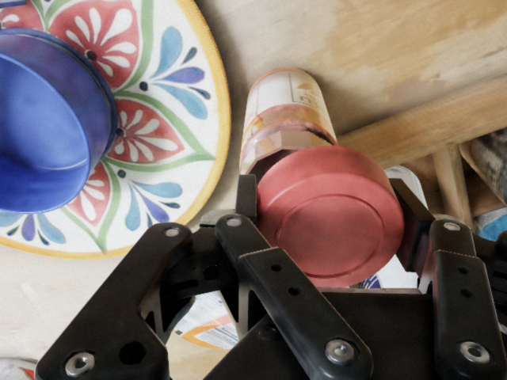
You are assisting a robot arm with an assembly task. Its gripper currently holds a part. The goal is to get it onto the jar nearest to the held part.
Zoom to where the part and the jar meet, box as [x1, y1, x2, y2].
[160, 70, 440, 350]
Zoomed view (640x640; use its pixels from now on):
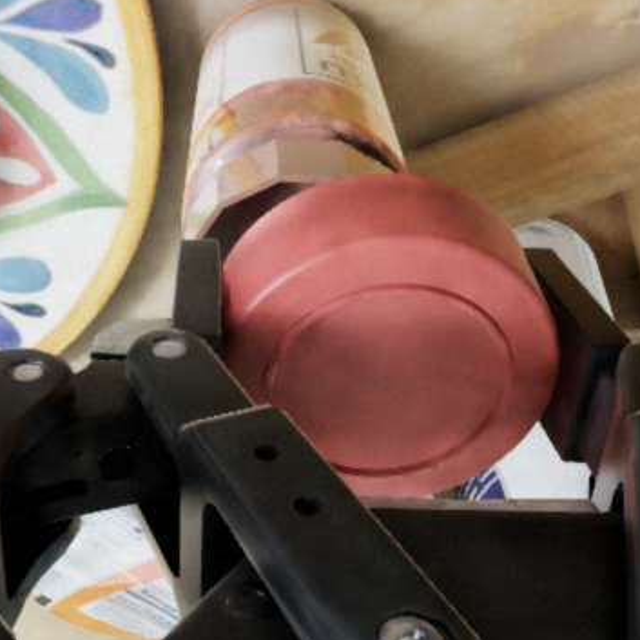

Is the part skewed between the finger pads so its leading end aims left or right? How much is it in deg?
0 deg
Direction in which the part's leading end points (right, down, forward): [0.00, -0.55, 0.84]
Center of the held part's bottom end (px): (369, 314)
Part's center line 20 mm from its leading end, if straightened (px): (385, 387)
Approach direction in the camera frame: [0.02, -0.54, 0.84]
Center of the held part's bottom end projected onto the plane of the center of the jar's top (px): (356, 255)
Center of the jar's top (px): (304, 284)

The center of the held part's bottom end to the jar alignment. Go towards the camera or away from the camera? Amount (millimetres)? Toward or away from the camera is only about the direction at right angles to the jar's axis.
Away, 4.7 mm

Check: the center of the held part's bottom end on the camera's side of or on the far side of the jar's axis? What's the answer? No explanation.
Camera's side
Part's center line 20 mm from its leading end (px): (387, 388)

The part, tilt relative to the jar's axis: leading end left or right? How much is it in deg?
Left, 1 deg
